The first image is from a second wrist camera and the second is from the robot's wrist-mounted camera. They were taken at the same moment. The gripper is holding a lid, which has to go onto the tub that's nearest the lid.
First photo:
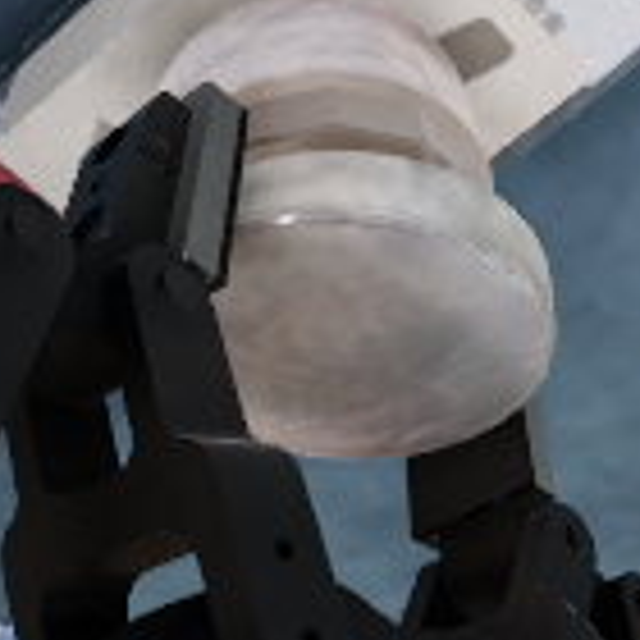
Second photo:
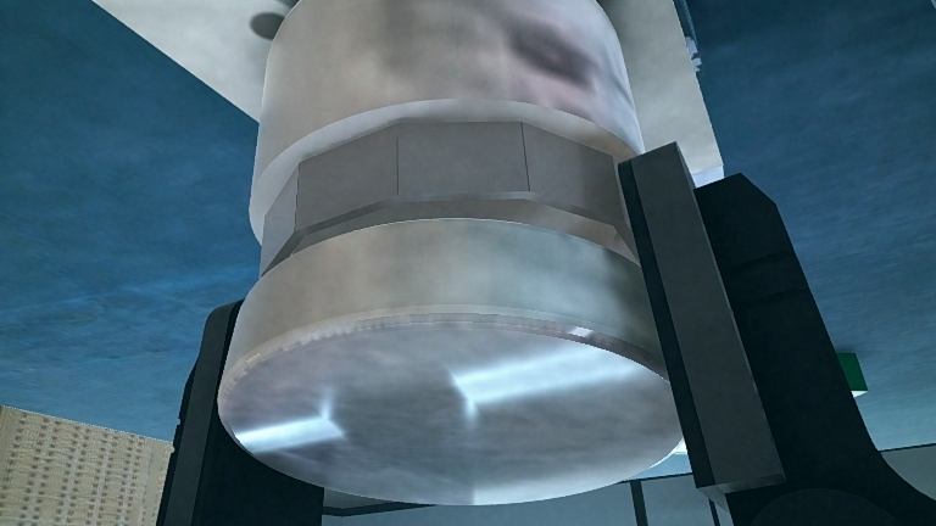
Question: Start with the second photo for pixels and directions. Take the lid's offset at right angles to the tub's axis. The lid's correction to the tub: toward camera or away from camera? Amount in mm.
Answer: Toward camera, 3.2 mm.
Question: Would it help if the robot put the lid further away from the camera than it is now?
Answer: No
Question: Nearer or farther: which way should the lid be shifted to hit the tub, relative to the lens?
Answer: Nearer
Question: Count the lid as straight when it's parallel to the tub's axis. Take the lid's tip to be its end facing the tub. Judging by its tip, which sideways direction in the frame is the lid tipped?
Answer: Right
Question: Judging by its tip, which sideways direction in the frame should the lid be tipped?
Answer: Left
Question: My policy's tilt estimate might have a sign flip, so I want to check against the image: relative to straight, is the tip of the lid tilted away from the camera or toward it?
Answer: The tip is tilted away from the camera.
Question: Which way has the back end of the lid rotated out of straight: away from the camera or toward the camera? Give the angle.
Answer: Toward the camera, 9.1°
